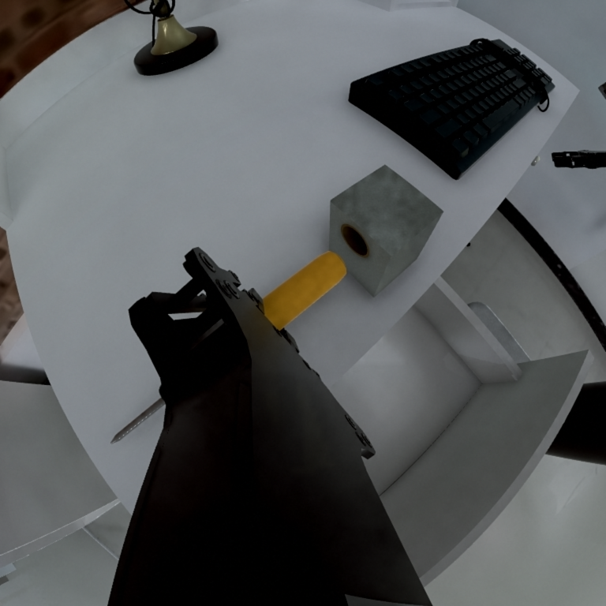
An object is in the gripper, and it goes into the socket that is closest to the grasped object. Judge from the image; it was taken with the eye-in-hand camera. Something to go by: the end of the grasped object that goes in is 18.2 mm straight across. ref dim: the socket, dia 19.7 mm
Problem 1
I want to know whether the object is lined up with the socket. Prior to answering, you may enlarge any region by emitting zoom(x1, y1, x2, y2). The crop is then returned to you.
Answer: zoom(220, 180, 420, 380)
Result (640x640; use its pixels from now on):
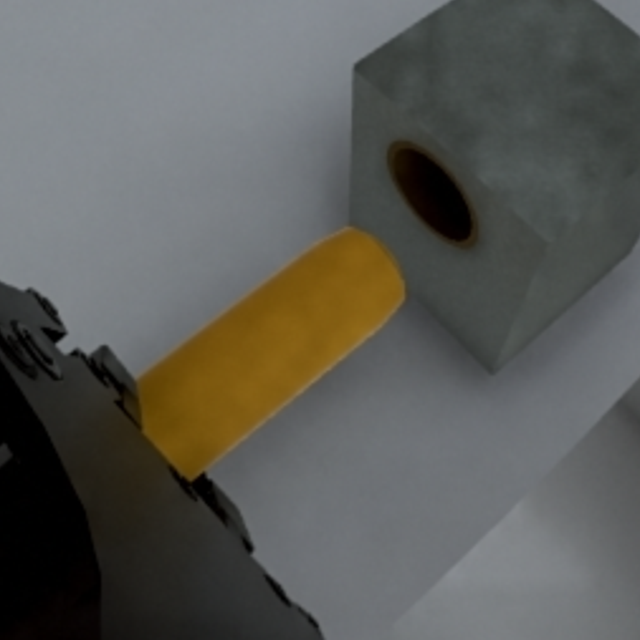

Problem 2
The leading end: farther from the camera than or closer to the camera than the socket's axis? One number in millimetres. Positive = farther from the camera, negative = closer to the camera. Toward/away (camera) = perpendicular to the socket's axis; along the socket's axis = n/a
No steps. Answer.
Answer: 0.3
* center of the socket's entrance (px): [431, 195]
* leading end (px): [382, 258]
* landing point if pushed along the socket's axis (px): [443, 210]
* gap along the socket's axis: 14.6 mm
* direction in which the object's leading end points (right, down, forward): [0.77, -0.61, 0.16]
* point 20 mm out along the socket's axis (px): [347, 260]
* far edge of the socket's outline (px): [414, 209]

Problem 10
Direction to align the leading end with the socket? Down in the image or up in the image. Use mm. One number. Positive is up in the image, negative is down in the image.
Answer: 3.4
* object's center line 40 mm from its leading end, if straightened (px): [199, 402]
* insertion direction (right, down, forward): [0.77, -0.62, 0.17]
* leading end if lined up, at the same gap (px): [370, 242]
